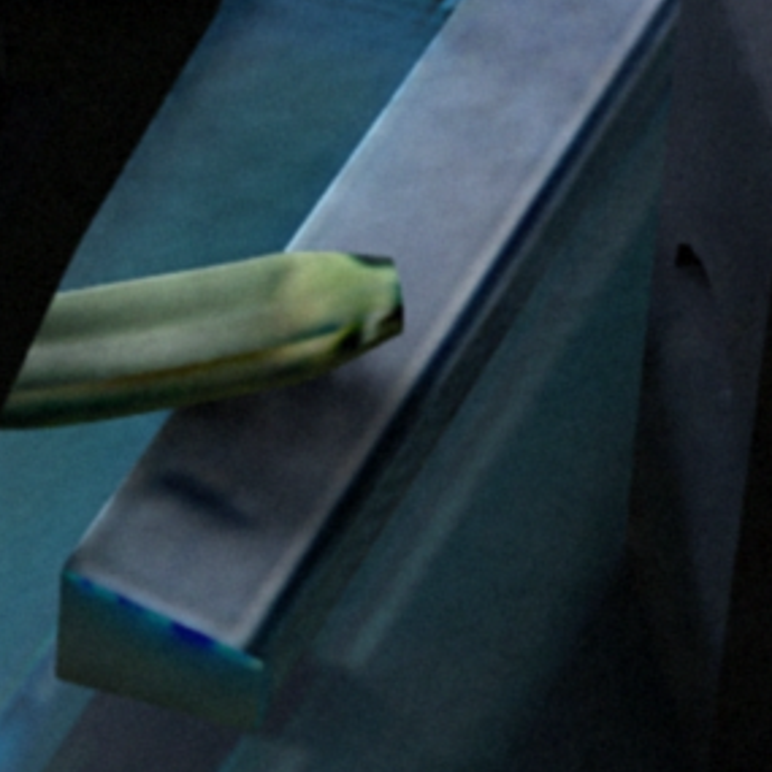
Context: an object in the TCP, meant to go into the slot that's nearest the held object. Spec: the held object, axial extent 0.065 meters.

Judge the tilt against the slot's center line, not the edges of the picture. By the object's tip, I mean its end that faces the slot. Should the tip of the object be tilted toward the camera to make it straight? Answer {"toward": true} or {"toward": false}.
{"toward": false}
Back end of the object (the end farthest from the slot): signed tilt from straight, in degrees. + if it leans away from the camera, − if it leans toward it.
4.4°
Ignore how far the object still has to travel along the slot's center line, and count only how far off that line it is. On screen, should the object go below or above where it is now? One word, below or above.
below
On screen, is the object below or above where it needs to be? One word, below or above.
above
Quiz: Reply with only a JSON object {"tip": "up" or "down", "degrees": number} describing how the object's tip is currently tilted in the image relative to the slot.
{"tip": "up", "degrees": 4.0}
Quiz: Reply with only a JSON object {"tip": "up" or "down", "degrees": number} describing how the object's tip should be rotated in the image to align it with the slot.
{"tip": "down", "degrees": 4.0}
